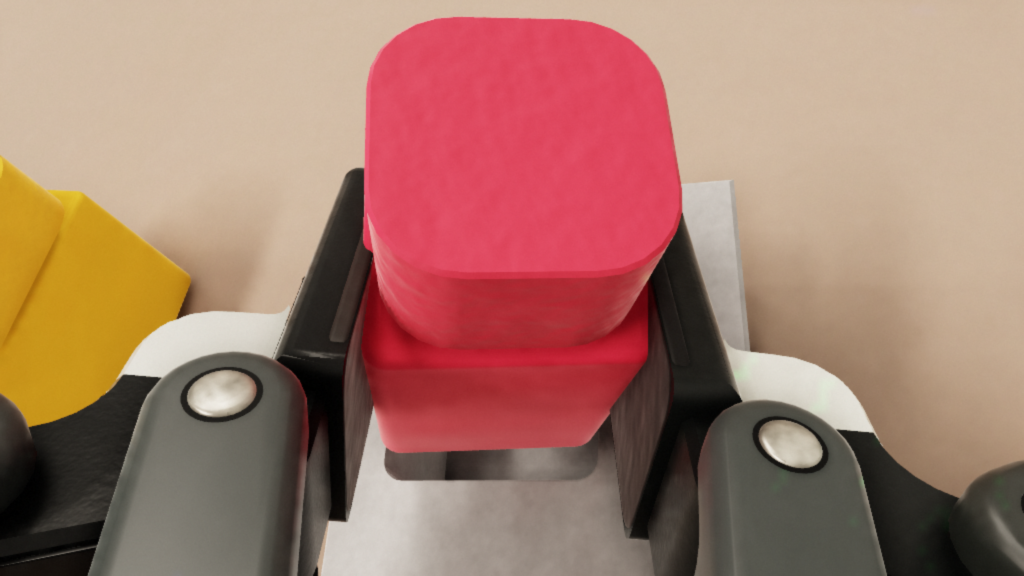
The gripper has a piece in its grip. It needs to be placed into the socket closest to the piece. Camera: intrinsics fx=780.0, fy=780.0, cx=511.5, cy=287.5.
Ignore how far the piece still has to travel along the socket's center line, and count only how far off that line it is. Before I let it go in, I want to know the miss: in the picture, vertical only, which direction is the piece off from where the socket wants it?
Up

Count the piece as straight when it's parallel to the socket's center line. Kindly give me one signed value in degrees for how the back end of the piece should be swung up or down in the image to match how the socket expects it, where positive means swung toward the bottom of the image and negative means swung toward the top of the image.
-4°

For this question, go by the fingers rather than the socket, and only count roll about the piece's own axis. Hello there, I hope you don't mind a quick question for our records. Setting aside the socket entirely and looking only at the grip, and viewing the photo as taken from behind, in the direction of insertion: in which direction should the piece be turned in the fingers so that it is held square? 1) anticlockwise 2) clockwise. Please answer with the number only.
2

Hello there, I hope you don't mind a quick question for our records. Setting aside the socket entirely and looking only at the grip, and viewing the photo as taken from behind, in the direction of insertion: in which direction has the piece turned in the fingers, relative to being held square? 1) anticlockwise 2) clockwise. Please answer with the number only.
1

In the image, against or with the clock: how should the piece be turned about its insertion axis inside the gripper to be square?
with the clock

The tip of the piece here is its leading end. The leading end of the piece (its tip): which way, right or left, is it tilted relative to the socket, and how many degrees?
Left, 18°

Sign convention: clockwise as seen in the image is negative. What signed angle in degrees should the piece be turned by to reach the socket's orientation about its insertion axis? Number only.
-6
